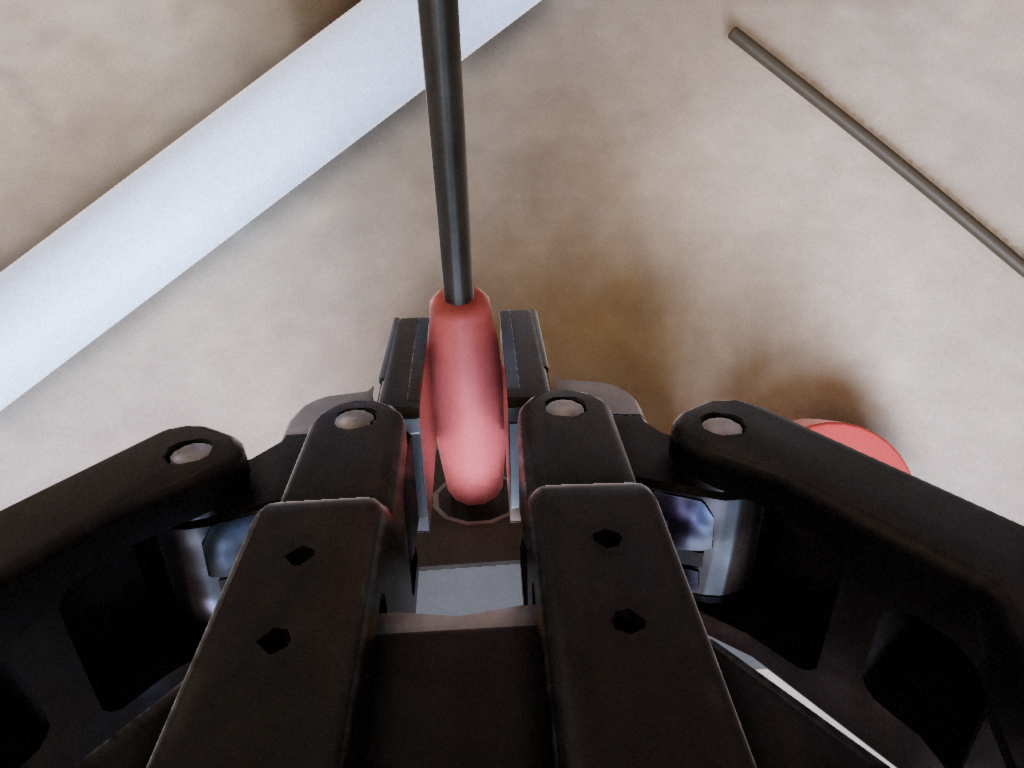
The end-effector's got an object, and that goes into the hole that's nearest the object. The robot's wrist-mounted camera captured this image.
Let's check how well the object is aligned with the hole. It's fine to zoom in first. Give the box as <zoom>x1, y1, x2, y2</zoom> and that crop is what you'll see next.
<zoom>280, 300, 650, 670</zoom>
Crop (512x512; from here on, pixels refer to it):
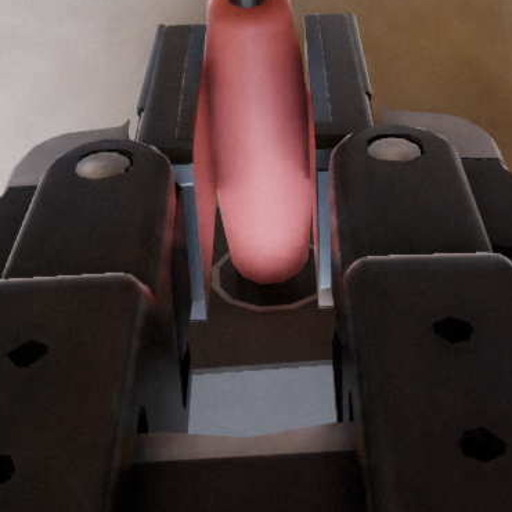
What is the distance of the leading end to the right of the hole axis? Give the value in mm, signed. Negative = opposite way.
-0.4
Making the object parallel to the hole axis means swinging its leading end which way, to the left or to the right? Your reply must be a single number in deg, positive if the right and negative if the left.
-0.7
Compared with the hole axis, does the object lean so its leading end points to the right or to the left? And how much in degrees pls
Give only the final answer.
right, 0.7°
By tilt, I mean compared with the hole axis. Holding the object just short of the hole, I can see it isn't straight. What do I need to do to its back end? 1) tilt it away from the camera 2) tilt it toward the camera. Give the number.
1
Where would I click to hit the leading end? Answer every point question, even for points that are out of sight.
(270, 259)
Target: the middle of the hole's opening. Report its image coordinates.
(273, 272)
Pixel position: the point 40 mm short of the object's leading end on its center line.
(255, 64)
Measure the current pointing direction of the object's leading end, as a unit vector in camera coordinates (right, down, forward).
[0.01, 0.72, 0.70]
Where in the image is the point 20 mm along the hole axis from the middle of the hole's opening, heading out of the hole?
(267, 158)
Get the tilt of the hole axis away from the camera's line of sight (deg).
56.0°
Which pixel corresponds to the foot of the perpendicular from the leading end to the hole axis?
(272, 257)
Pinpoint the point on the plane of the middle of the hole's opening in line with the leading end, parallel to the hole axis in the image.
(271, 274)
